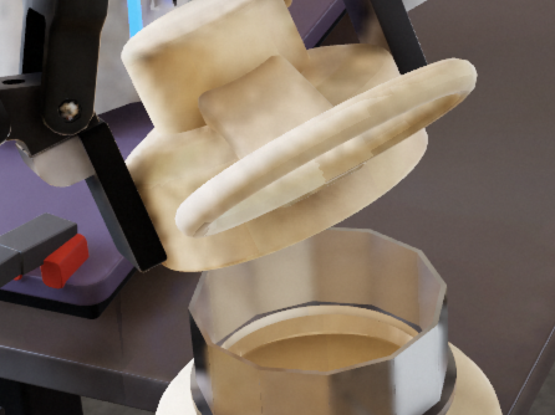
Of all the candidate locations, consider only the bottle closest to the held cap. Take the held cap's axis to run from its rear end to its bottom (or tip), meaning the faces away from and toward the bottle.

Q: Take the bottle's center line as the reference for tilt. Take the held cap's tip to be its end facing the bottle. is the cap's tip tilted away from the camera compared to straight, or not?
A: no
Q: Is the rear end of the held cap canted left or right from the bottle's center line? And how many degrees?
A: Left, 20.2°
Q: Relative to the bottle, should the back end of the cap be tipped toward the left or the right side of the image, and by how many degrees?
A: Toward the right side, 20.2 degrees
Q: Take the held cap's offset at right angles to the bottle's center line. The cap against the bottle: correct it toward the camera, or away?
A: away
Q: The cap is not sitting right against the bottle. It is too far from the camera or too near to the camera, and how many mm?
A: Too near to the camera, by 1.4 mm.
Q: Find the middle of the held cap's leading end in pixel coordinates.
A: (292, 198)
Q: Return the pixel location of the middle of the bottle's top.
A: (316, 297)
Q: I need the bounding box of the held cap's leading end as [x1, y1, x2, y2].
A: [160, 128, 429, 274]
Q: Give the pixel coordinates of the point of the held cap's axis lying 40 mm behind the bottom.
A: (222, 50)
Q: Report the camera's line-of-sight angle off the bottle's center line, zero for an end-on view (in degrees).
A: 54.8°
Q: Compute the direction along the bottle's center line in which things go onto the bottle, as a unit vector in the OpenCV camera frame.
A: [0.12, 0.82, 0.56]
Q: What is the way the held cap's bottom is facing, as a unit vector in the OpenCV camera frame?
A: [0.44, 0.86, 0.26]
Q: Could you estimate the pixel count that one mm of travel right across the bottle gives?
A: 4.1
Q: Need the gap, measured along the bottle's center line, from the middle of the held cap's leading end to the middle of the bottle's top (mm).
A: 30.3 mm
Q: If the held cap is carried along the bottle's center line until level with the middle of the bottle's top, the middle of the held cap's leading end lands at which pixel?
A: (299, 301)
